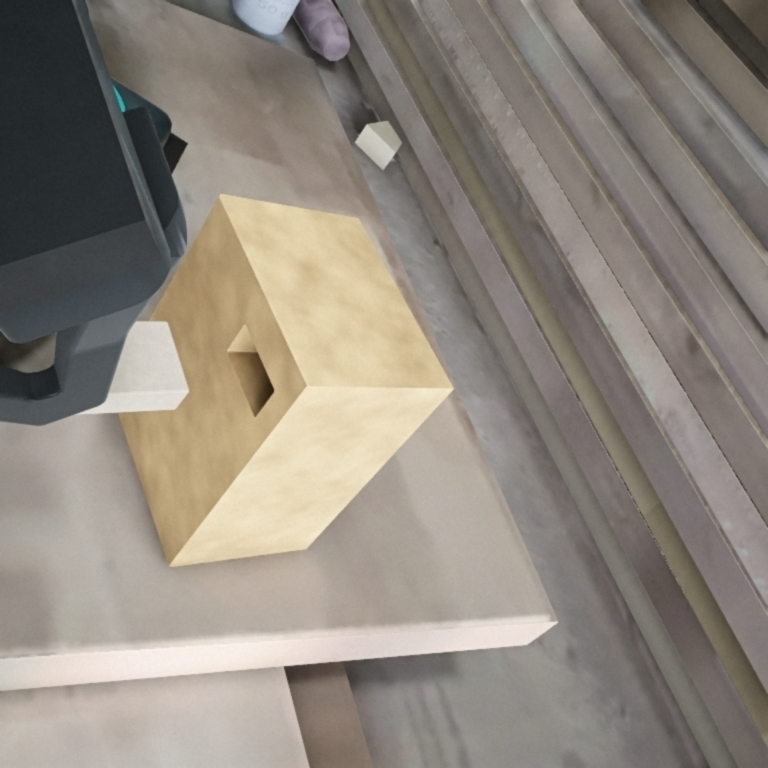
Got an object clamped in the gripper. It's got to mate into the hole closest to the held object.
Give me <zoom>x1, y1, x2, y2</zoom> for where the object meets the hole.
<zoom>0, 140, 430, 570</zoom>
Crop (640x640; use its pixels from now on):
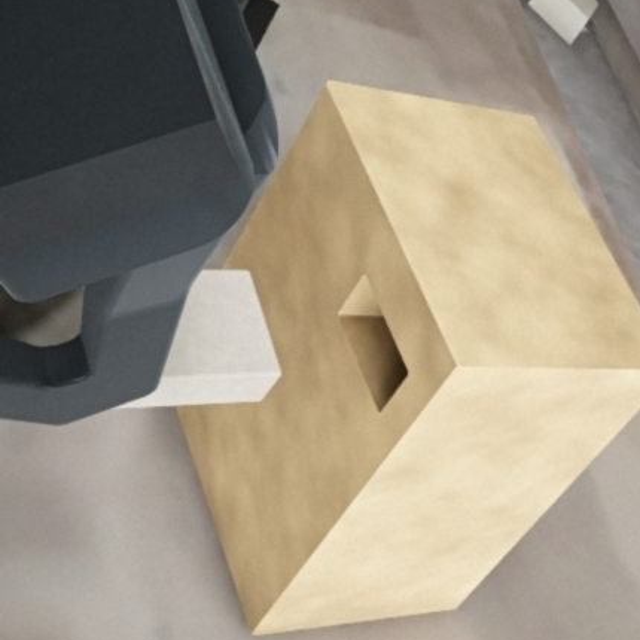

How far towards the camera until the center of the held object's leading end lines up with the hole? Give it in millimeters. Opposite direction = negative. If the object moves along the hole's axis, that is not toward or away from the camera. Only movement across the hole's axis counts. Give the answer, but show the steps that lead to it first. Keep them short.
Leading end at [255, 335], hole at [371, 342]
Gap along the axis ≈ 19.7 mm
Pushed straight in, it lands at [370, 338]
Its miss has a component of 2.0 px away from the camera
Scale that way ≈ 3.54 px/mm
Offset = 2.0 / 3.54 = 0.6 mm
So: 0.6

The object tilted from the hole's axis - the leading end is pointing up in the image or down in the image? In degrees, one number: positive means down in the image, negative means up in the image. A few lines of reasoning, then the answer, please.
Leading end at [255, 335]
30 mm back along its center line: [47, 338]
If it were straight, that would be at [49, 328]
The difference has a component of 10.0 px down in the image
At about 7.61 px/mm, that's 10.0 / 7.61 = 1.3 mm
Its tail end leans asin(1.3 / 30) = 2° that way, so its leading end points up in the image
So: -2

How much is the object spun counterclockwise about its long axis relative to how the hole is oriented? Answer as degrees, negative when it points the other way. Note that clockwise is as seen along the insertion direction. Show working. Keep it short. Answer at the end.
Across its leading end, its midline runs from [239, 283] to [272, 388]
Matched to the hole, that would run from [237, 288] to [275, 383]
So it's rolled about 7° clockwise
So: -7

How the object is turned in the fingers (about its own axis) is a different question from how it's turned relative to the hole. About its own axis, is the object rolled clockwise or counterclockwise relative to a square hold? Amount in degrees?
clockwise, 1°

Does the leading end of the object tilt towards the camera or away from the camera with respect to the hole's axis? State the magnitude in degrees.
towards, 1°

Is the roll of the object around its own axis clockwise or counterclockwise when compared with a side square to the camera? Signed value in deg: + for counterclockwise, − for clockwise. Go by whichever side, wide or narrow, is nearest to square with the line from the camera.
32

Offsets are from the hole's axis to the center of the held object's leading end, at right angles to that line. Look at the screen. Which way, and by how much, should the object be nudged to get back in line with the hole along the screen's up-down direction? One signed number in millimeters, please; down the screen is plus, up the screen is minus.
+0.6 mm
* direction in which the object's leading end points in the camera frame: [0.76, -0.03, 0.65]
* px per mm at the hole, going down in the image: 6.4
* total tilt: 3°
